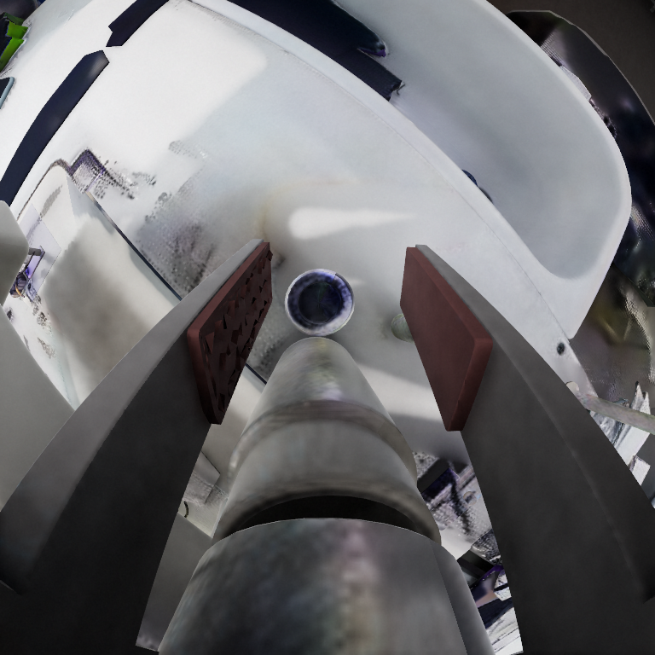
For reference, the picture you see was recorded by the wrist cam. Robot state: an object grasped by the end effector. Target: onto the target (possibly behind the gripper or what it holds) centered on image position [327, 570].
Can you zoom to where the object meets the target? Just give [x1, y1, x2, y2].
[150, 275, 530, 655]
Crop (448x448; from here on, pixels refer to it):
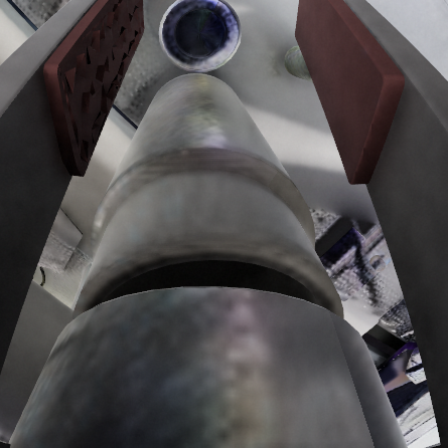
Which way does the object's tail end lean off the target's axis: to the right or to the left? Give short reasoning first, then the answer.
Leading end at [210, 391]
10 mm back along its center line: [209, 431]
If it were straight, that would be at [213, 430]
The difference has a component of 3.8 px to the left
At about 5.55 px/mm, that's 3.8 / 5.55 = 0.7 mm
Its tail end leans asin(0.7 / 10) = 4° that way, so its leading end points to the right
So: Left
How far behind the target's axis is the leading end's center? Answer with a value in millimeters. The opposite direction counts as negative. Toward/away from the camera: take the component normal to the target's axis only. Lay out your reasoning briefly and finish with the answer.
Leading end at [210, 391], target at [209, 348]
Gap along the axis ≈ 4.1 mm
Pushed straight on, it lands at [209, 377]
Its miss has a component of 28.2 px away from the viewer
Scale that way ≈ 2.82 px/mm
Offset = 28.2 / 2.82 = 10.0 mm
So: 10.0
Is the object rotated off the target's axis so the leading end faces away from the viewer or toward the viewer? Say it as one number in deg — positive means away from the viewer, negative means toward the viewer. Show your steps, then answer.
If it were straight, the object would be seen about 55° from end-on
It's seen about 57° from end-on
Its tail end leans 57 - 55 = 2° away from the viewer, so its leading end points toward the viewer
So: -2
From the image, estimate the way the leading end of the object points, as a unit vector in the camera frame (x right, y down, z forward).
[0.02, -0.13, 0.99]
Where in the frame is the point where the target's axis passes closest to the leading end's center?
[210, 363]
